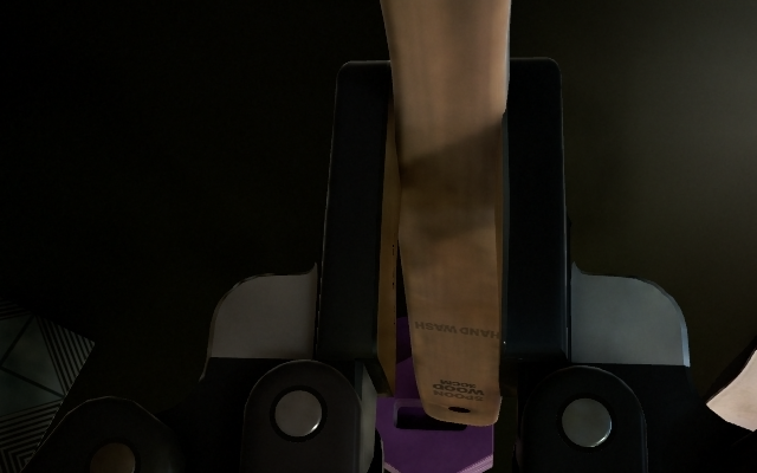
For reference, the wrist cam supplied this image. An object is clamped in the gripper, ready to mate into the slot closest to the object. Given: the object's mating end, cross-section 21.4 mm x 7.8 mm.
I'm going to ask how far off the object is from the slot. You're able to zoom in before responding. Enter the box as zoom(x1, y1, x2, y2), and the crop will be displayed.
zoom(360, 253, 580, 473)
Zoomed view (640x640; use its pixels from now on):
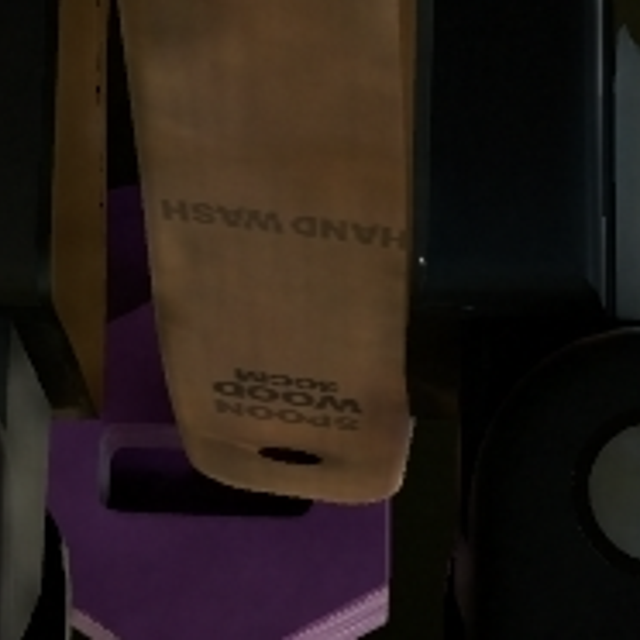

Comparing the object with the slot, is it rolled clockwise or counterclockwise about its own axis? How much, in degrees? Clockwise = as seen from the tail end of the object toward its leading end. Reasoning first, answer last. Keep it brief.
Across its leading end, its midline runs from (238, 454) to (358, 471)
Matched to the slot, that would run from (237, 460) to (358, 465)
So it's rolled about 6° clockwise
Answer: clockwise, 6°

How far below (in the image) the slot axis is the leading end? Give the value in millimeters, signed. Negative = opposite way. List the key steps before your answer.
Leading end at (297, 463), slot at (205, 470)
Gap along the axis ≈ 14.9 mm
Pushed straight in, it lands at (300, 490)
Its miss has a component of 22.5 px down in the image
Scale that way ≈ 9.32 px/mm
Offset = 22.5 / 9.32 = 2.4 mm
Answer: 2.4

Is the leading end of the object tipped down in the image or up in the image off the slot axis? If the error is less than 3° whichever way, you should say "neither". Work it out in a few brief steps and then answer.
Leading end at (297, 463)
50 mm back along its center line: (292, 339)
If it were straight, that would be at (285, 343)
The difference has a component of 4.5 px up in the image
At about 11.73 px/mm, that's 4.5 / 11.73 = 0.4 mm
Its tail end leans asin(0.4 / 50) = 0° that way
Answer: neither
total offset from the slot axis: 10.5 mm
